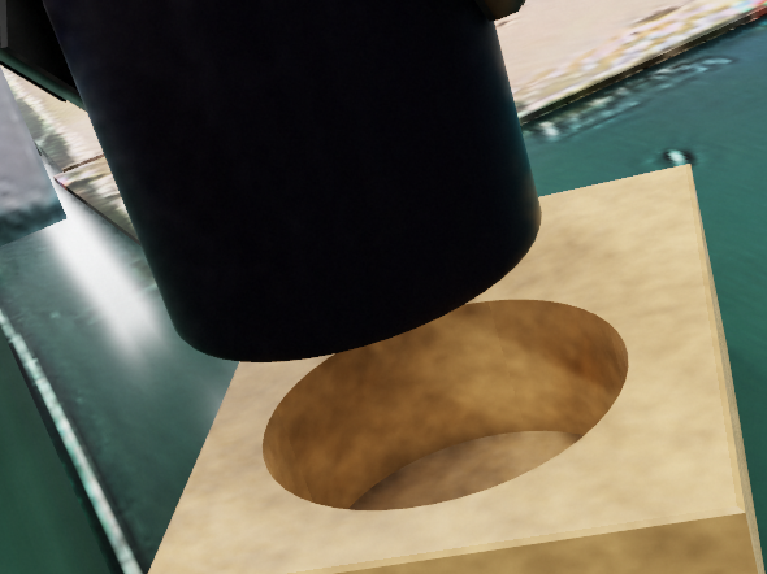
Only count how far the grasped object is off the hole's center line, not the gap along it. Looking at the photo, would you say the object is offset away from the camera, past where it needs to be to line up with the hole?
Yes

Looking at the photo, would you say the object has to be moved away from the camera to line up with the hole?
No

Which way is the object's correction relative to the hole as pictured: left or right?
Right

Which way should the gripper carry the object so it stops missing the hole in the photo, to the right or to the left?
It should carry it to the right.
